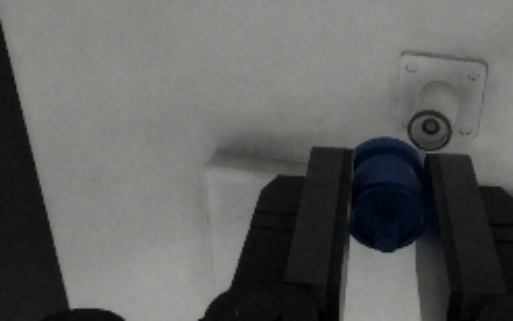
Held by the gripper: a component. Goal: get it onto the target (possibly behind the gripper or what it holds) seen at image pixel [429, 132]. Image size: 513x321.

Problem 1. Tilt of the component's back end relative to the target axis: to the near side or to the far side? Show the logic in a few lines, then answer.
If it were straight, the component would be seen about 31° from end-on
It's seen about 29° from end-on
Its back end leans 31 - 29 = 2° to the near side, so its leading end points to the far side
So: near side
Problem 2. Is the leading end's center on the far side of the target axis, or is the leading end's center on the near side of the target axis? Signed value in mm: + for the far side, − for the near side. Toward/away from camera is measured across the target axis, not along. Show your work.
Leading end at x=384, y=172, target at x=429, y=132
Gap along the axis ≈ 9.7 mm
Pushed straight on, it lands at x=393, y=147
Its miss has a component of 25.6 px to the far side
Scale that way ≈ 4.72 px/mm
Offset = 25.6 / 4.72 = 5.4 mm
So: 5.4
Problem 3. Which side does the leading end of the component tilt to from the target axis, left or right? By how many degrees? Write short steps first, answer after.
Leading end at x=384, y=172
20 mm back along its center line: x=385, y=235
If it were straight, that would be at x=361, y=234
The difference has a component of 23.3 px right
At about 6.48 px/mm, that's 23.3 / 6.48 = 3.6 mm
Its back end leans asin(3.6 / 20) = 10° that way, so its leading end points left
So: 10° left
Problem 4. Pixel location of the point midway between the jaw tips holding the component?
x=386, y=222
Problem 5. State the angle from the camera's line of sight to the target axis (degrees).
27
